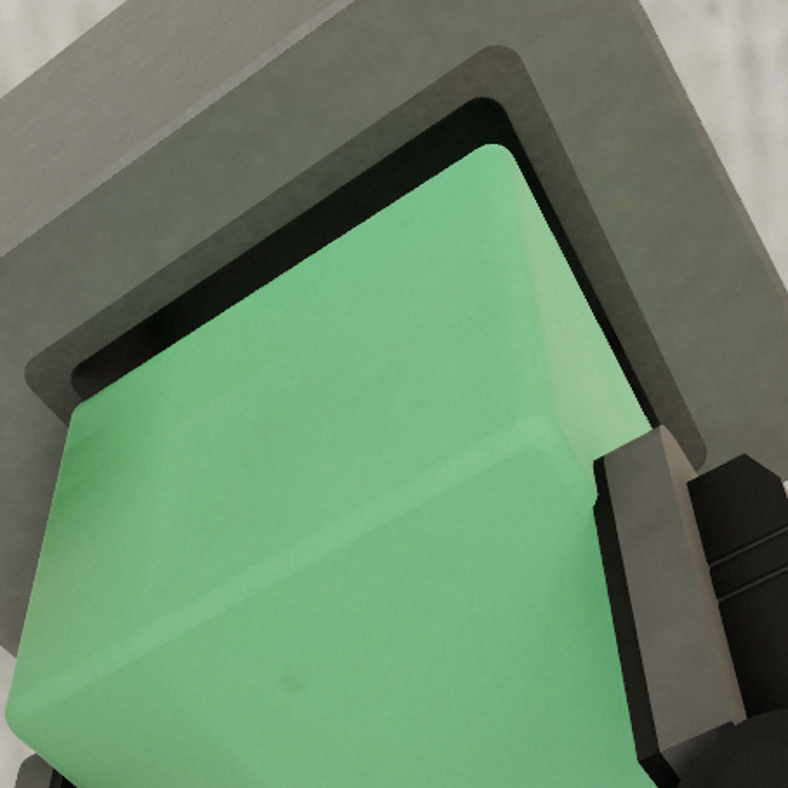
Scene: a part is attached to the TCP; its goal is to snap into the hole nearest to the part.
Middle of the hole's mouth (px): x=395, y=413
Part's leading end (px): x=401, y=453
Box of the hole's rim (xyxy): [59, 89, 704, 654]
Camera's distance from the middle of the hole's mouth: 18.3 cm
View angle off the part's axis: 35°
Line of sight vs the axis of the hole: 33°
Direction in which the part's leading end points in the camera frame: [-0.01, -0.71, 0.70]
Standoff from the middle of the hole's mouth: 8.6 mm
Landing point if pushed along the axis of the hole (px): x=396, y=411
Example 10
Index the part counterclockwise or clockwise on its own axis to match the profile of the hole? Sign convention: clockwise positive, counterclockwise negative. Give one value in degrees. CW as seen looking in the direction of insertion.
0
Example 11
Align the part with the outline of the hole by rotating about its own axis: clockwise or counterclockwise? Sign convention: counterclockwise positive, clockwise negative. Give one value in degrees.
0
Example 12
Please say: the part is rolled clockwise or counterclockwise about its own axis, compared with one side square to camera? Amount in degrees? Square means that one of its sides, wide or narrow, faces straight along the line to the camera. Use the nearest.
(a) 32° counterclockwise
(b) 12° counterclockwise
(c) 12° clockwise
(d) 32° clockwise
a
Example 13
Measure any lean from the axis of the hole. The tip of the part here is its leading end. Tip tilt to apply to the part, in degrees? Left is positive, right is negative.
+3°
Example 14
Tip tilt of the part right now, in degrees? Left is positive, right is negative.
-3°
